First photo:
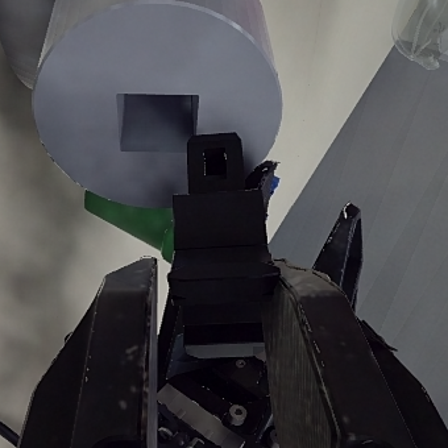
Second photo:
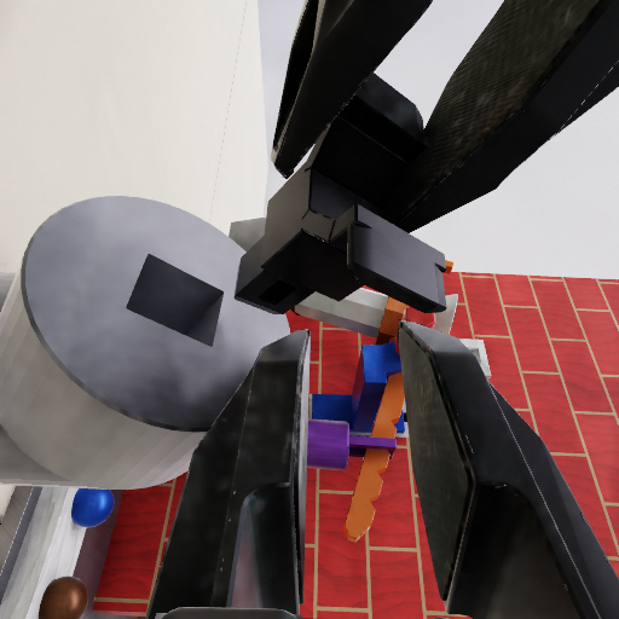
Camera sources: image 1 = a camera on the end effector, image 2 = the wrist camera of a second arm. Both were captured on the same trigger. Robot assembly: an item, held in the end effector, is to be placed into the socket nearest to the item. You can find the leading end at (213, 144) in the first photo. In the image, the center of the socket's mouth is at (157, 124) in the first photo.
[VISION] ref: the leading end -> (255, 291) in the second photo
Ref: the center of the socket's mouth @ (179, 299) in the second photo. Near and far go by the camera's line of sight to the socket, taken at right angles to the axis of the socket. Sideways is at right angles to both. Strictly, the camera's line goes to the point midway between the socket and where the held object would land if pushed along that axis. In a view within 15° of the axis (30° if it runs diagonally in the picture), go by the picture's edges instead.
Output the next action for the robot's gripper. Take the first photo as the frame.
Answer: Tilt the item's tail end 11° to the near side, pivoting on its leading end. Roll it 7° clockwise, as seen from its tail end. Move the item 13.1 mm left and 1.5 mm to the far side. Then slide it straight in.
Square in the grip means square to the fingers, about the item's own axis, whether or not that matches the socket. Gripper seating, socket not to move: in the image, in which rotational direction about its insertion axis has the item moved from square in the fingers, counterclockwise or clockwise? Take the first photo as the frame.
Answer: Counterclockwise
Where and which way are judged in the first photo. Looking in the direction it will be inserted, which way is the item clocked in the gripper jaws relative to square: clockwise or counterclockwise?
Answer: Counterclockwise
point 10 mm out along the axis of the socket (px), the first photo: (157, 151)
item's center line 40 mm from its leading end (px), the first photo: (223, 307)
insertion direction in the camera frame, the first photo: [-0.01, -0.79, 0.61]
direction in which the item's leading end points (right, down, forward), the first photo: [-0.01, -0.90, 0.44]
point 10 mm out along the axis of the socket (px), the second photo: (200, 271)
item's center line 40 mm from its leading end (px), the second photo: (381, 186)
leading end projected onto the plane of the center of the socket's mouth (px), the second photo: (232, 316)
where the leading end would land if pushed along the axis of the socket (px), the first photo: (211, 117)
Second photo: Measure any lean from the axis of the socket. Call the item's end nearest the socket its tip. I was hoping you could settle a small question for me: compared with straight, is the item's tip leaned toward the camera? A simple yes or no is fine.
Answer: No
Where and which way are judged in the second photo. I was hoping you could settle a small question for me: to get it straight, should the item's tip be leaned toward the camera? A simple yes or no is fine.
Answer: Yes
